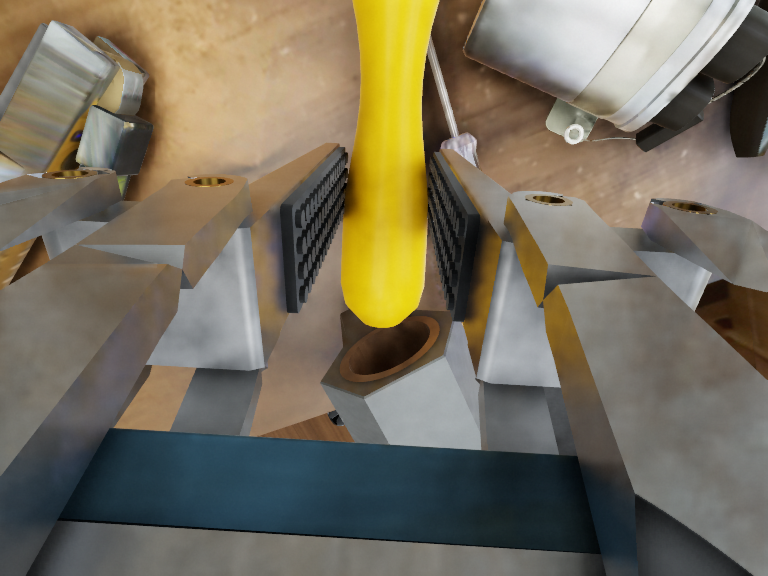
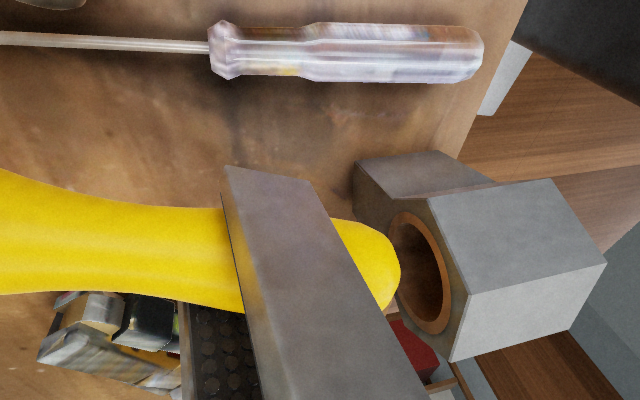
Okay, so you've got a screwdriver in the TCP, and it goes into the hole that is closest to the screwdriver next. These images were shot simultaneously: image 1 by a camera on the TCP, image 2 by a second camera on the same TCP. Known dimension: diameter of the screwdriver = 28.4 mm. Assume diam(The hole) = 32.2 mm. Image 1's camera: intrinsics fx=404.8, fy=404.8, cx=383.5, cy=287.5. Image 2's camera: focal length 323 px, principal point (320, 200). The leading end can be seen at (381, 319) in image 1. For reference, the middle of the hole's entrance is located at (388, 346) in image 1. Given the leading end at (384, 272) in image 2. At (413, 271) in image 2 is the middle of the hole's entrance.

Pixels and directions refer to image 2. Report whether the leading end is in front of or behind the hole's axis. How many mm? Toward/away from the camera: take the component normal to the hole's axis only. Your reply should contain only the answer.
In front, 1.5 mm
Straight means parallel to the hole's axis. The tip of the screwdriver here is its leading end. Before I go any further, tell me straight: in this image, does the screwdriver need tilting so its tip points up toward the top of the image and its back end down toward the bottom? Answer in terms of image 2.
Yes
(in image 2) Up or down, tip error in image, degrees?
Down 12°
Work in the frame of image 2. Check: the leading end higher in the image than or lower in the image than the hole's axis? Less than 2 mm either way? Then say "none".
none
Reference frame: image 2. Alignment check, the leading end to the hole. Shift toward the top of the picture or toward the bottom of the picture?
Down
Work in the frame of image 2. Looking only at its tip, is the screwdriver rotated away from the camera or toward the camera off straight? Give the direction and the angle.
Away from the camera, 24°
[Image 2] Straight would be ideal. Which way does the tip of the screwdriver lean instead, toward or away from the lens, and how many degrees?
Away from the lens, 24°
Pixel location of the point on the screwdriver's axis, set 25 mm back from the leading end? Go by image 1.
(383, 251)
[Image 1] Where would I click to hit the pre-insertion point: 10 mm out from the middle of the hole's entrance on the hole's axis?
(376, 323)
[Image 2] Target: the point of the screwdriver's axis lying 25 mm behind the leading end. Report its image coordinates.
(317, 266)
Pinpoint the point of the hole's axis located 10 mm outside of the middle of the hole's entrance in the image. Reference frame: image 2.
(385, 277)
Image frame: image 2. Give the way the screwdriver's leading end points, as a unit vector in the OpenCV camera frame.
[0.85, 0.18, 0.50]
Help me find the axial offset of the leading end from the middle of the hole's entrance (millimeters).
10.6 mm
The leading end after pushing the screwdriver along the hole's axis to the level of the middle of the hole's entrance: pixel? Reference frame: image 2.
(414, 266)
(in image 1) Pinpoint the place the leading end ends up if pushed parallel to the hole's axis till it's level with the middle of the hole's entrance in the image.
(393, 343)
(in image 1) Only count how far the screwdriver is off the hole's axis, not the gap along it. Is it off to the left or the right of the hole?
right
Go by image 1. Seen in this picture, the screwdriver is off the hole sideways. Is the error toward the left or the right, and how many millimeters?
Toward the right, 2.0 mm
